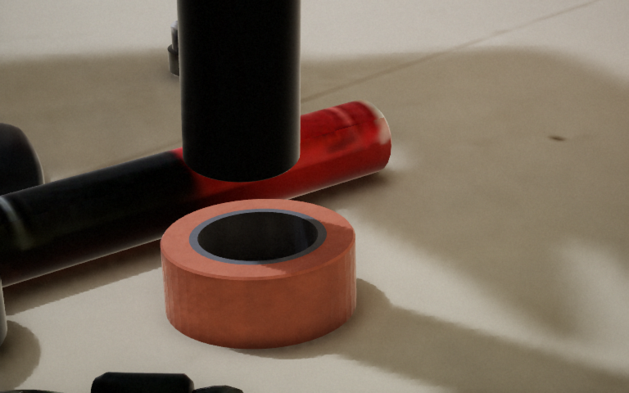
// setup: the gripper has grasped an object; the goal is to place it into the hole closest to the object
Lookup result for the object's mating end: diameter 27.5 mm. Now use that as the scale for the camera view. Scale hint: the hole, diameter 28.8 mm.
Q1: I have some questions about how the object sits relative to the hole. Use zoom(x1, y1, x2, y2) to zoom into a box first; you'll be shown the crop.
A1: zoom(130, 0, 470, 340)
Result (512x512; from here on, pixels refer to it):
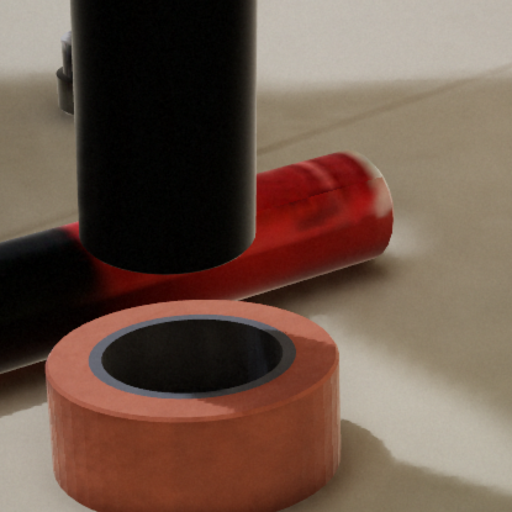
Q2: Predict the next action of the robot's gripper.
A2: Swing the object's top 6.2° to the far side, pivoting on its leading end. Move the object 3.0 mm right and 2.5 mm to the near side. Then slide it straight in.
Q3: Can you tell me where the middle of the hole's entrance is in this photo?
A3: (192, 354)
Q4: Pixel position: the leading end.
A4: (167, 235)
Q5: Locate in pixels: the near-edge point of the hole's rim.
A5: (194, 393)
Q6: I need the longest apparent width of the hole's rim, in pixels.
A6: 181
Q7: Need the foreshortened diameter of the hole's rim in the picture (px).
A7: 73
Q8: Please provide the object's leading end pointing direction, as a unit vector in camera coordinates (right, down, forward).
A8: [-0.01, 0.88, 0.48]
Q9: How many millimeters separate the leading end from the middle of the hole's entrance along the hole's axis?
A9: 19.5 mm
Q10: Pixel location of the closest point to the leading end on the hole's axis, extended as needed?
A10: (186, 239)
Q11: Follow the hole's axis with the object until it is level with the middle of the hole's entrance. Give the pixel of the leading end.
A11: (173, 349)
